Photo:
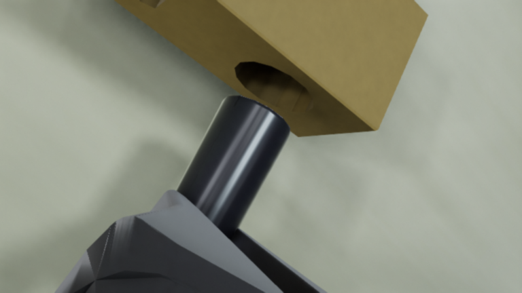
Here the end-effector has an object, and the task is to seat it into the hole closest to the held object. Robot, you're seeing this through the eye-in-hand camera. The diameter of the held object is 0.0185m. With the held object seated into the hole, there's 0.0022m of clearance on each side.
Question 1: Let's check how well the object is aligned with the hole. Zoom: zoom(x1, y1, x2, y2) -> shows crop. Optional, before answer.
zoom(160, 23, 430, 293)
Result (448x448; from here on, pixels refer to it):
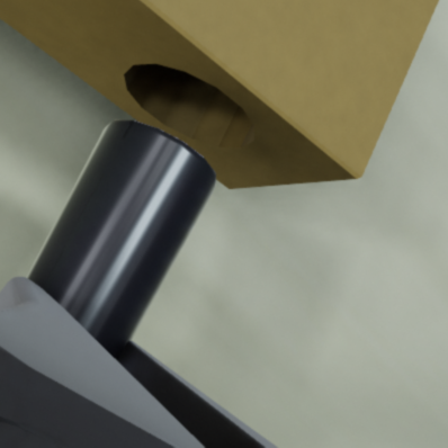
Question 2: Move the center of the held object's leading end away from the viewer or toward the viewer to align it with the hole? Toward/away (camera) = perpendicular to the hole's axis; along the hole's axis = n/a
Away
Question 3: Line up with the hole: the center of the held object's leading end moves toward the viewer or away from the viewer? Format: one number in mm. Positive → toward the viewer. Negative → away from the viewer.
-6
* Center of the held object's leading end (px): (162, 153)
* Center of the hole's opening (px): (188, 107)
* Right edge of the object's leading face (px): (217, 183)
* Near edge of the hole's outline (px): (203, 80)
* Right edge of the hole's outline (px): (253, 141)
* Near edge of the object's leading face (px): (172, 133)
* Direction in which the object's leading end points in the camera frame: [0.45, -0.85, 0.28]
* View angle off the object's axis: 71°
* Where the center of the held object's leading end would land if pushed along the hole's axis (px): (193, 93)
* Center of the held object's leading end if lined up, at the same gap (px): (158, 166)
